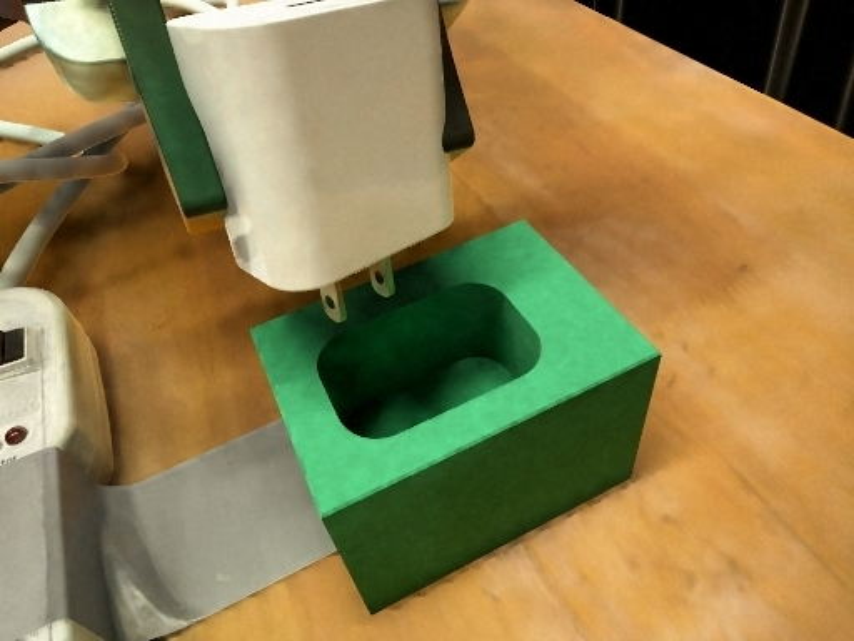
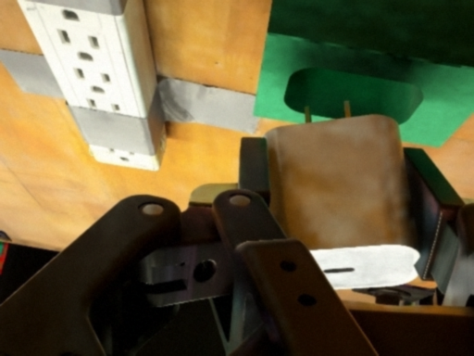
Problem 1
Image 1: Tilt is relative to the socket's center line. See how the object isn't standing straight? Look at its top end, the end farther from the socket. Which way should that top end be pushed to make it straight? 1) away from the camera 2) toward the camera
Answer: 2
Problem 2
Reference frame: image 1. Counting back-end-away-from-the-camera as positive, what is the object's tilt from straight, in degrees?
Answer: 13 degrees
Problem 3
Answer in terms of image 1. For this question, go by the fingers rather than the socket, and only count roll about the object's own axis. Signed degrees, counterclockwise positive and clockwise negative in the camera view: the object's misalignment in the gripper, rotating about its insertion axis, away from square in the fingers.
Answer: 17°
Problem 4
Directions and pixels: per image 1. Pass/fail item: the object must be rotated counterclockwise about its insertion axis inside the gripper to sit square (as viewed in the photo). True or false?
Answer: False
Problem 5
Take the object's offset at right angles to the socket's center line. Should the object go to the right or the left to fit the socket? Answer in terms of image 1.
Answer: It should go to the right.
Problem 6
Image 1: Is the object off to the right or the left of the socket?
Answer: It's off to the left.
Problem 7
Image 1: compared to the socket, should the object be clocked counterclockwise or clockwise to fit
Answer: clockwise
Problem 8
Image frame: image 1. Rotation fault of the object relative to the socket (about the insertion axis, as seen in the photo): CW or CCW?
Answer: CCW
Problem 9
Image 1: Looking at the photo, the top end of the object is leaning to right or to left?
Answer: right
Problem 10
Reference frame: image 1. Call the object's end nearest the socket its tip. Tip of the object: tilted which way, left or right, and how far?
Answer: 3° to the left
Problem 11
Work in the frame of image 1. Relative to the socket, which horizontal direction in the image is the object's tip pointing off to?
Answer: Left
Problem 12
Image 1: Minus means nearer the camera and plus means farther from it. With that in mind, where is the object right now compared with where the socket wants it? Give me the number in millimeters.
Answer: +8 mm
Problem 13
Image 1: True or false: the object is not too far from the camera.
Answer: False
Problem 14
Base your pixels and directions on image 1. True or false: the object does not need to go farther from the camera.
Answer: True
